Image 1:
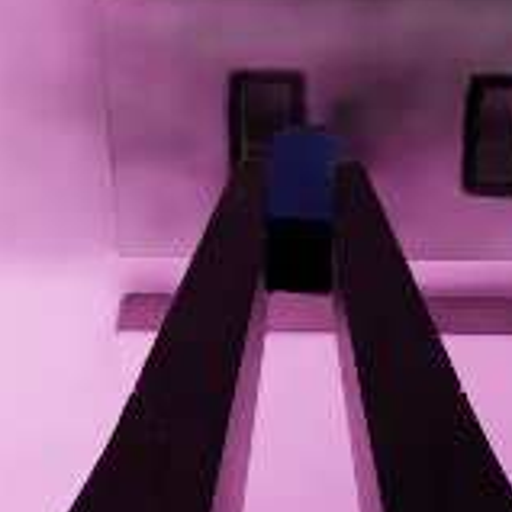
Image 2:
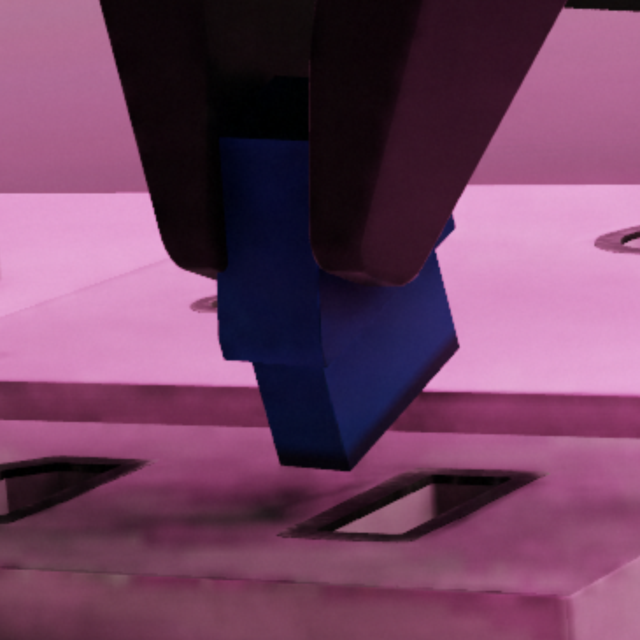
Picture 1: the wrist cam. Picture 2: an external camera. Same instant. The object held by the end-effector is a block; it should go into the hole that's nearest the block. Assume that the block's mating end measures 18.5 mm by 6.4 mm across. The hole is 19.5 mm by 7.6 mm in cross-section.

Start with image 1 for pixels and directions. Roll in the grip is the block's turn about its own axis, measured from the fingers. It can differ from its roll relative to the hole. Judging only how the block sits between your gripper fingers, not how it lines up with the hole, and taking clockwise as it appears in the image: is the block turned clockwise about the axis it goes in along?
Yes
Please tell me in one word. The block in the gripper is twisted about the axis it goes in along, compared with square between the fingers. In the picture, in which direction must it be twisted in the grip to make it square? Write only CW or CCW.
CCW
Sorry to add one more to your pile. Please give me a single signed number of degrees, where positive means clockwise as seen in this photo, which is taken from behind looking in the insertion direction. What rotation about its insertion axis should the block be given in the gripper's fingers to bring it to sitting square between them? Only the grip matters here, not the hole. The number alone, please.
-5
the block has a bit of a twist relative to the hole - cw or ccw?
cw
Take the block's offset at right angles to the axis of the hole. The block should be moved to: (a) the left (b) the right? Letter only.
a
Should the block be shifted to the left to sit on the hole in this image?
Yes
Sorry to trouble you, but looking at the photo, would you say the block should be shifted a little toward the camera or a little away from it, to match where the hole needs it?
toward
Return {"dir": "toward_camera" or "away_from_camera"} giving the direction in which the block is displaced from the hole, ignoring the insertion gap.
{"dir": "away_from_camera"}
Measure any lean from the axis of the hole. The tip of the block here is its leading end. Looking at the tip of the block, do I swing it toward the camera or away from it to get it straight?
Toward
